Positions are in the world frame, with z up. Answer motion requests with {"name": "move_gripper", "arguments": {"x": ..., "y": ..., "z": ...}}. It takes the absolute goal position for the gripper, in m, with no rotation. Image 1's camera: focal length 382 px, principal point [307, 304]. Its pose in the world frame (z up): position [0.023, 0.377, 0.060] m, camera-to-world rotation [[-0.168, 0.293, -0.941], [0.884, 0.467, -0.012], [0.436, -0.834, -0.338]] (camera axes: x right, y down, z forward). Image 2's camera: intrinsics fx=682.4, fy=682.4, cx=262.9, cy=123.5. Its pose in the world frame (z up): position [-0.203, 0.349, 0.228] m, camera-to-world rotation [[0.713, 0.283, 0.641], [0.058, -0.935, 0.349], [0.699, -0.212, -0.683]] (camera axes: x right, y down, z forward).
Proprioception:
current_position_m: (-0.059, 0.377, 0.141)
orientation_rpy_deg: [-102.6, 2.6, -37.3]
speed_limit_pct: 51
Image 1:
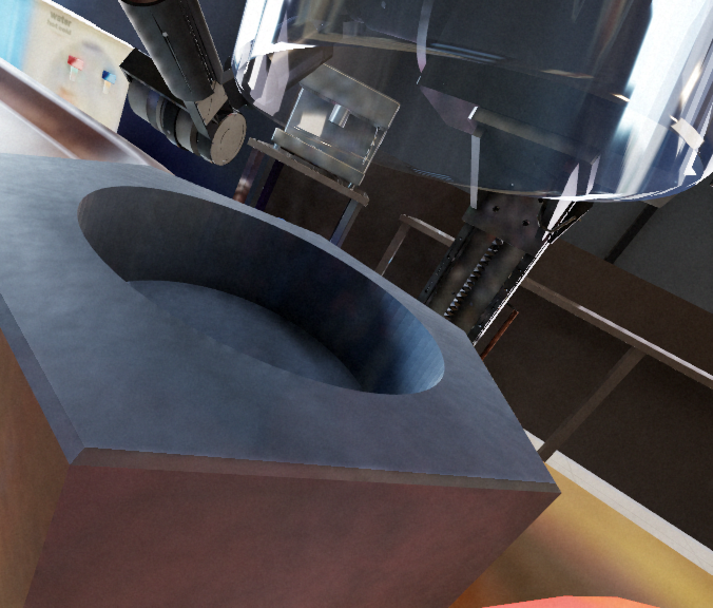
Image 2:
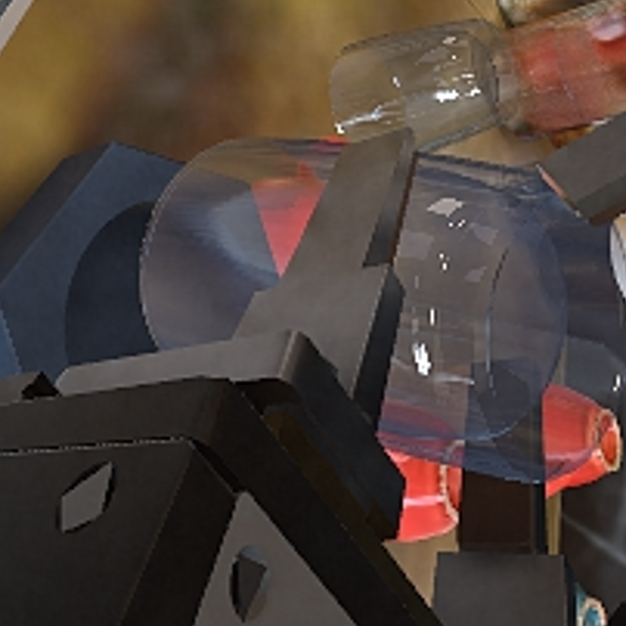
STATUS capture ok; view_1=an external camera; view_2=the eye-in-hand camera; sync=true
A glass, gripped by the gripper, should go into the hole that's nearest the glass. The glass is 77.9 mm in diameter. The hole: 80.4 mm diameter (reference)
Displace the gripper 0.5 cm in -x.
{"name": "move_gripper", "arguments": {"x": -0.064, "y": 0.377, "z": 0.141}}
